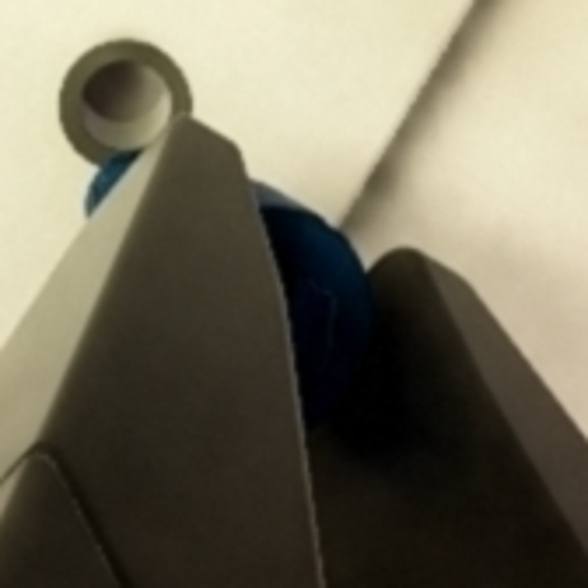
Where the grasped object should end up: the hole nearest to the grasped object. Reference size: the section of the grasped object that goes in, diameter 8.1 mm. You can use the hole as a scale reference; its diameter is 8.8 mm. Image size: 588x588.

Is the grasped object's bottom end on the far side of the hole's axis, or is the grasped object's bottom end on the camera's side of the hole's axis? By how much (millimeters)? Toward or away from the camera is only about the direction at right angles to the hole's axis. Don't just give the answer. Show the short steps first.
Leading end at (134, 203), hole at (125, 106)
Gap along the axis ≈ 26.2 mm
Pushed straight in, it lands at (124, 109)
Its miss has a component of 2.9 px away from the camera
Scale that way ≈ 10.41 px/mm
Offset = 2.9 / 10.41 = 0.3 mm
So: Far side, 0.3 mm
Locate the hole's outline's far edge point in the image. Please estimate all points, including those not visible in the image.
(130, 152)
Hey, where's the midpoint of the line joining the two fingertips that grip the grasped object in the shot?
(240, 241)
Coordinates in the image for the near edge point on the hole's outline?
(120, 60)
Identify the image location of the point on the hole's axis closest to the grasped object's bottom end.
(135, 200)
